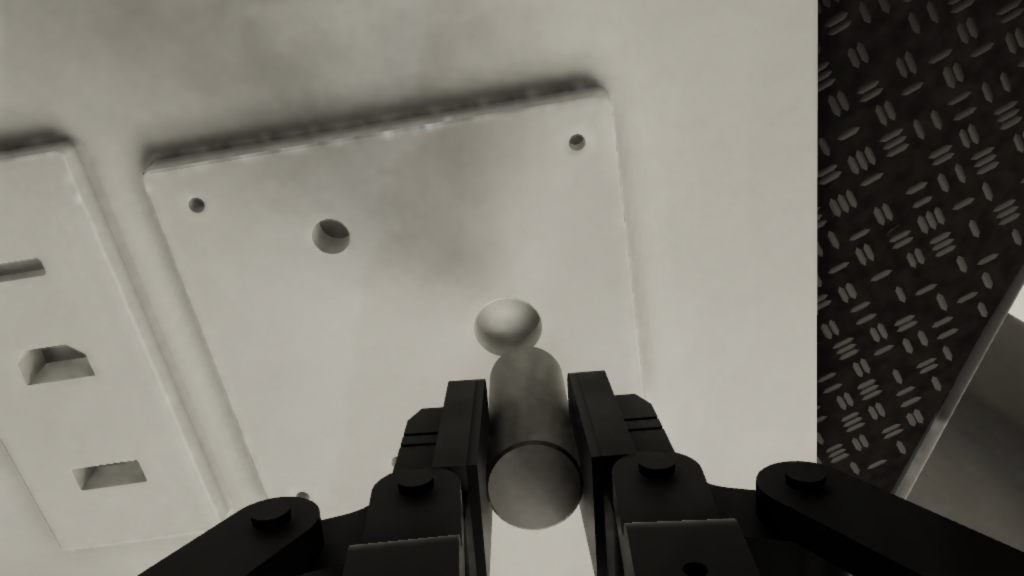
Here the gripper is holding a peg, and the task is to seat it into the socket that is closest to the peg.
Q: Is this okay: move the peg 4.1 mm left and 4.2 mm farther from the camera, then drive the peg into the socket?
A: Not yet. Swing the peg's back end 13.1° farther from the camera, pivoting on its leading end. Then make that move, and slide it straight in.
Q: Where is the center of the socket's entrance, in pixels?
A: (507, 327)
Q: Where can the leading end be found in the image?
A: (526, 380)
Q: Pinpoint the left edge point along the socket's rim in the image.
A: (473, 328)
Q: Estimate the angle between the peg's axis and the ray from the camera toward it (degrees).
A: 20.6
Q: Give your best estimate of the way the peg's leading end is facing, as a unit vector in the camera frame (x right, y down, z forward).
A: [-0.01, -0.25, 0.97]
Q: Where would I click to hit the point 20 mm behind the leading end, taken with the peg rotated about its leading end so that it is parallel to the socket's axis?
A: (529, 436)
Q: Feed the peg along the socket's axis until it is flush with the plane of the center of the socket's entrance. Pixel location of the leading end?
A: (523, 312)
